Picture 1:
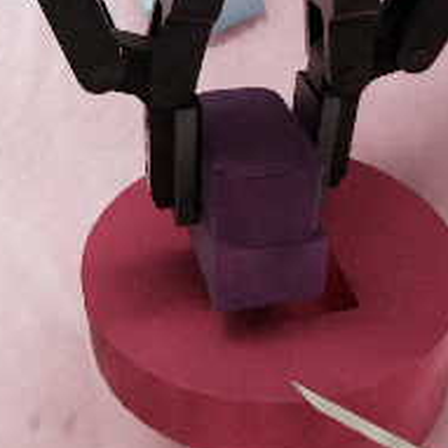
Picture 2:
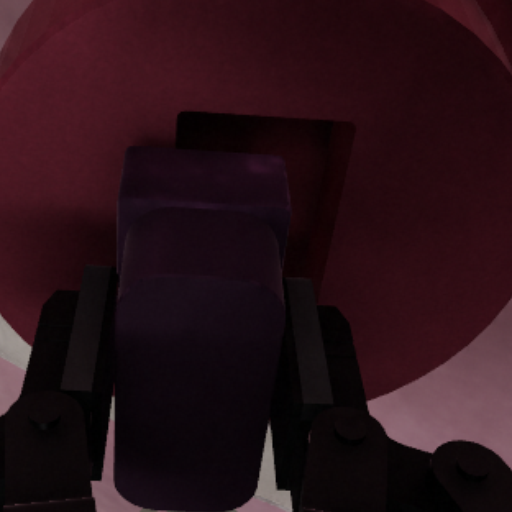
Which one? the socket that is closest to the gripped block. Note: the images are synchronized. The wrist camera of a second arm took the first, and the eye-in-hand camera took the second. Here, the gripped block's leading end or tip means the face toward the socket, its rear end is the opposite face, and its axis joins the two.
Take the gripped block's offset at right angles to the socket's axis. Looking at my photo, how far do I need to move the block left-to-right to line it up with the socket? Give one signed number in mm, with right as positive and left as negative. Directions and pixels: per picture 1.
+9.8 mm
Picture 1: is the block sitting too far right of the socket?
no
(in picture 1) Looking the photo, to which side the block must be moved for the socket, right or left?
Right
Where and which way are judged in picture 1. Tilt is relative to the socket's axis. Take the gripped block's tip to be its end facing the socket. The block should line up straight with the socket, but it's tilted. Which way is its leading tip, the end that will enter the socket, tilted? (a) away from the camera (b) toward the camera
b
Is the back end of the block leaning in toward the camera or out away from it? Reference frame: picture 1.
away
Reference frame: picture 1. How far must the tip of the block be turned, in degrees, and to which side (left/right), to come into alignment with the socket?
2 degrees, left
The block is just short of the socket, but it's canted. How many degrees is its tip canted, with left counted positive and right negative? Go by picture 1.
-2°
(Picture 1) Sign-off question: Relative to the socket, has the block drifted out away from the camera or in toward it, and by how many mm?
In toward the camera, 7.6 mm
